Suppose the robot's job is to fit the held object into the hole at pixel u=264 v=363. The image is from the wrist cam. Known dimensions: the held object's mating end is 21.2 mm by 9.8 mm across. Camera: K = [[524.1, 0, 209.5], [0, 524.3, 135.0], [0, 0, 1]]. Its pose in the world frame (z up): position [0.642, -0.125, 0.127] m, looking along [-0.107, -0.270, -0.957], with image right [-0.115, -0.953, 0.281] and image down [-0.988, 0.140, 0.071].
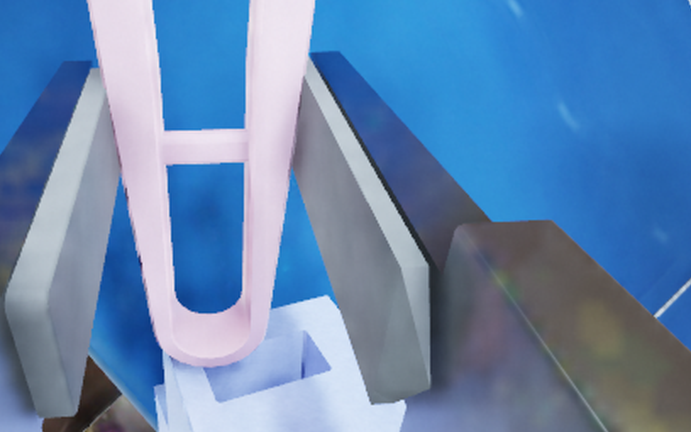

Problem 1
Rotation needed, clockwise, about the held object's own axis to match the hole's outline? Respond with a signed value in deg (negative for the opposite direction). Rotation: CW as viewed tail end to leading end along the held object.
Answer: -15.6

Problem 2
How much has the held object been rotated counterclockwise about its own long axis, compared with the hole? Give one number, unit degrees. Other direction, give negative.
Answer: -15.6

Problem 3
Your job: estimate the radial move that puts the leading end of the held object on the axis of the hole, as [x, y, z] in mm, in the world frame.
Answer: [-1.5, -8.9, 4.9]

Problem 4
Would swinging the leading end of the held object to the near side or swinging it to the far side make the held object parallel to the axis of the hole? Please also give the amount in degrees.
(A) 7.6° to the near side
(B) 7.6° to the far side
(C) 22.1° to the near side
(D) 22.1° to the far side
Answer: A

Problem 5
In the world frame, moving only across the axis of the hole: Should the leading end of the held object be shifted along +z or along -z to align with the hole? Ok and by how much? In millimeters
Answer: +z, 4.9 mm

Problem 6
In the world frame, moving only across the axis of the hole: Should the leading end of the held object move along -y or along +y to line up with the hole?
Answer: -y

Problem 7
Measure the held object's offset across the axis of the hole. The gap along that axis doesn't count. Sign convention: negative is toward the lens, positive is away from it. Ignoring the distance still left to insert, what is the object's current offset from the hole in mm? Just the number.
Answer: 1.8

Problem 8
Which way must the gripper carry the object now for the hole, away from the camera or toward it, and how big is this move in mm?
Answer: Toward the camera, 1.8 mm.

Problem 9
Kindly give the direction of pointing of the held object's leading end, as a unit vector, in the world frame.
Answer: [-0.91, -0.03, -0.41]

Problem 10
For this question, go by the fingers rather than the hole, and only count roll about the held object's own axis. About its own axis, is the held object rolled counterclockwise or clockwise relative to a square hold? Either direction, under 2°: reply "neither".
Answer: neither

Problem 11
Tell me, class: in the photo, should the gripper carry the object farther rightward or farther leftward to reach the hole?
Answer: It should carry it farther rightward.

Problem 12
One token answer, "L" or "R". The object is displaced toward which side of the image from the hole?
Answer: L

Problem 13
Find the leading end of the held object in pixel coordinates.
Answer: (210, 345)

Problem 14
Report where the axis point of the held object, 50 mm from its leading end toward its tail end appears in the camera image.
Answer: (204, 107)

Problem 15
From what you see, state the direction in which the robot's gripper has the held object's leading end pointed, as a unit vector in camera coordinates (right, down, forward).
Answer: [0.02, 0.87, 0.50]

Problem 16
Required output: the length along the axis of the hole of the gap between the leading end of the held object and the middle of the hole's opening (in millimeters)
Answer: 2.4 mm

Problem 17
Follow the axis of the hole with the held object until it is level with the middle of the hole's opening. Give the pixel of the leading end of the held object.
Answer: (210, 355)

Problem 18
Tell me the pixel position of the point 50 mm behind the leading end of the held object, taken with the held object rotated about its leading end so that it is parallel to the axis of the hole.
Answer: (201, 90)
